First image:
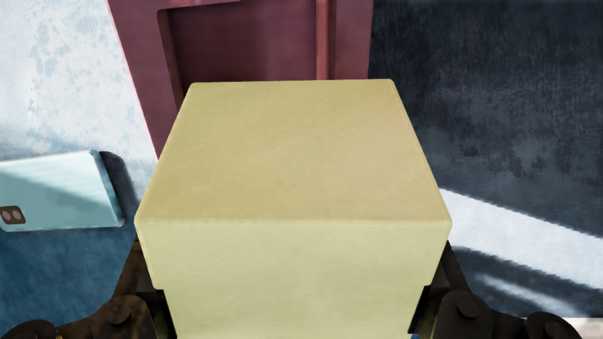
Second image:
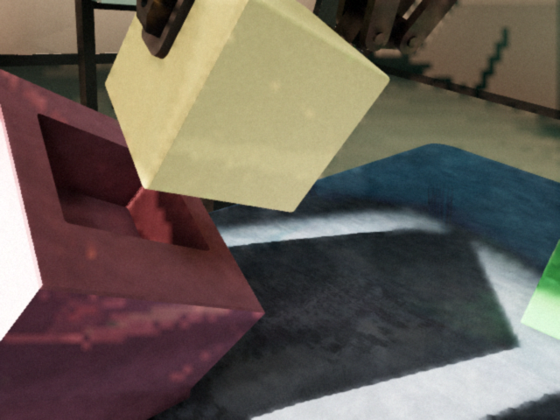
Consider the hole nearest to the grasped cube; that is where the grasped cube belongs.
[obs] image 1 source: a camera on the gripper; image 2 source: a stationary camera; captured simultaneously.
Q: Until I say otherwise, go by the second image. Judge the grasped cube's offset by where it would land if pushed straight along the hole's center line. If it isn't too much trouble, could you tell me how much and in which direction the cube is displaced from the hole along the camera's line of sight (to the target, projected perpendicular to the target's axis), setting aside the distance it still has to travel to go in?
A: 8.1 mm toward the camera
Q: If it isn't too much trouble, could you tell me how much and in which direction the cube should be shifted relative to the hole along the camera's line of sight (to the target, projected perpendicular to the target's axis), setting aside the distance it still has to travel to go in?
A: 8.1 mm away from the camera
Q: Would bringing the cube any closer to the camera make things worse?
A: Yes
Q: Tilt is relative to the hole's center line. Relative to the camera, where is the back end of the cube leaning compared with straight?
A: Toward the camera
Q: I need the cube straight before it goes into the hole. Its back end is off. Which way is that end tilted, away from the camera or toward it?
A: Toward the camera.
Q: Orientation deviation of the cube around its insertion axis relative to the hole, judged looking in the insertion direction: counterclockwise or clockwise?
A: clockwise
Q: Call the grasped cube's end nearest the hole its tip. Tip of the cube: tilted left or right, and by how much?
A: Right by 7°
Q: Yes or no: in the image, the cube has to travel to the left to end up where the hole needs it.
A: Yes
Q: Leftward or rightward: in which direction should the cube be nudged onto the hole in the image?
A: Leftward
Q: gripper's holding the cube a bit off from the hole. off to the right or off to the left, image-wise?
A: to the right
